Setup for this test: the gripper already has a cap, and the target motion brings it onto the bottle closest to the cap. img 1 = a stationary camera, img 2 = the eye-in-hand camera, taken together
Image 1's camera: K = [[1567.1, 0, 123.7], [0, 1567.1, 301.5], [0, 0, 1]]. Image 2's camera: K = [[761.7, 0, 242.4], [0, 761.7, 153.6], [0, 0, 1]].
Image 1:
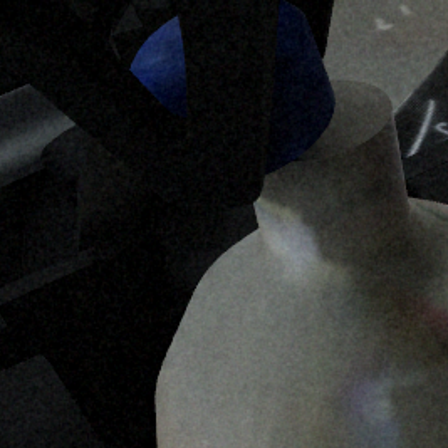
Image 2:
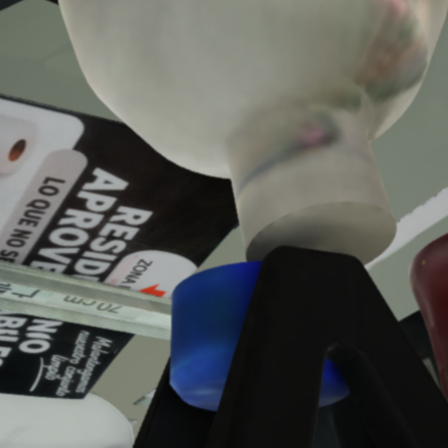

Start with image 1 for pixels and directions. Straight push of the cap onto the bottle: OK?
No. Tilt the cap's back end 8 deg right and 6 deg to the far side, pivoting on its leading end. Move the cap 10.4 mm right and 5.3 mm to the far side. Then slide it straight on.
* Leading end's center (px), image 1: (244, 125)
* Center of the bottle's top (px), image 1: (313, 119)
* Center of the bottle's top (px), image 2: (321, 245)
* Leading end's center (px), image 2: (261, 296)
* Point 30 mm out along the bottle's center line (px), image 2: (372, 437)
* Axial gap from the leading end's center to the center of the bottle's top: 4.5 mm
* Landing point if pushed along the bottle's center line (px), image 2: (256, 271)
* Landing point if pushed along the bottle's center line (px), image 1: (250, 150)
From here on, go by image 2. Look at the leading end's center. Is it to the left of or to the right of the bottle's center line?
Left
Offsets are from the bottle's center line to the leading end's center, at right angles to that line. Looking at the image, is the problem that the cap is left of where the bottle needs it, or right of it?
It's left of it.
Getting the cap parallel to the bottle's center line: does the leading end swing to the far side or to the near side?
Far side
